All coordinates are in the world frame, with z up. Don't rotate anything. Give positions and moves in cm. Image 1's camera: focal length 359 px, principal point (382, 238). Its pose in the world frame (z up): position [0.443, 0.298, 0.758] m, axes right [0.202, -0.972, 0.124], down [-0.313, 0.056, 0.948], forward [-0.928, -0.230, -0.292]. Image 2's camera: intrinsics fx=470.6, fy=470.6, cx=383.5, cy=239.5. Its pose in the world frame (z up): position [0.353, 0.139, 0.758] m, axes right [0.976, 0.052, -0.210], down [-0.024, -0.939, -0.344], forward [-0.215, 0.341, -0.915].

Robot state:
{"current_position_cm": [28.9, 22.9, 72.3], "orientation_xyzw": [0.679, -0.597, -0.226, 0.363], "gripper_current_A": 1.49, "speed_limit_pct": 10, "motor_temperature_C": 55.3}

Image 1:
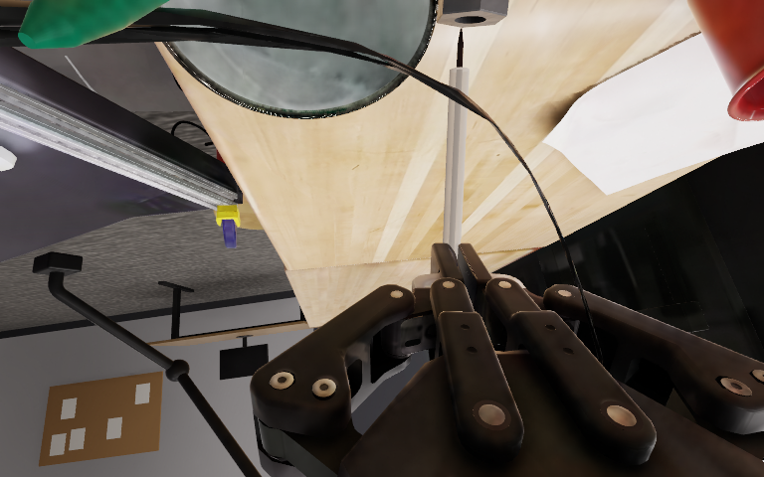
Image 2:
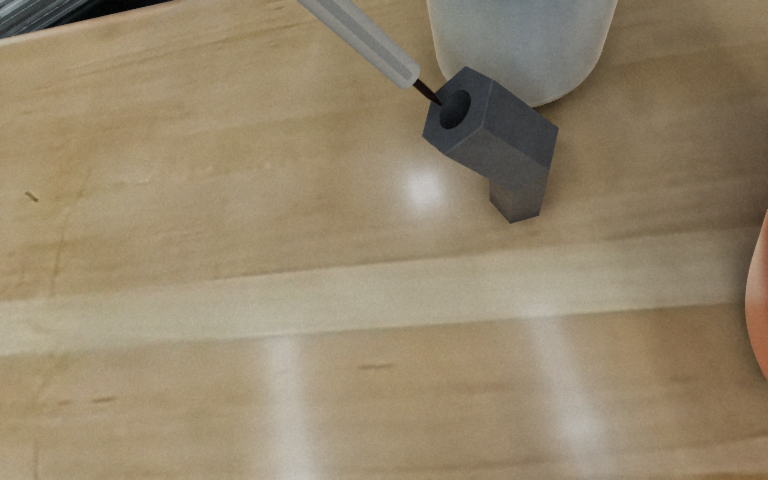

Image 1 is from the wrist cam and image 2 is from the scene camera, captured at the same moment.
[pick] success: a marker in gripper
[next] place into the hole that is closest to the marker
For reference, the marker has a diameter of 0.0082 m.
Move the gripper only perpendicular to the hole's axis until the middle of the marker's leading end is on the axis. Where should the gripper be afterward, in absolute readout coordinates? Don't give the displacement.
[29.2, 22.7, 72.5]
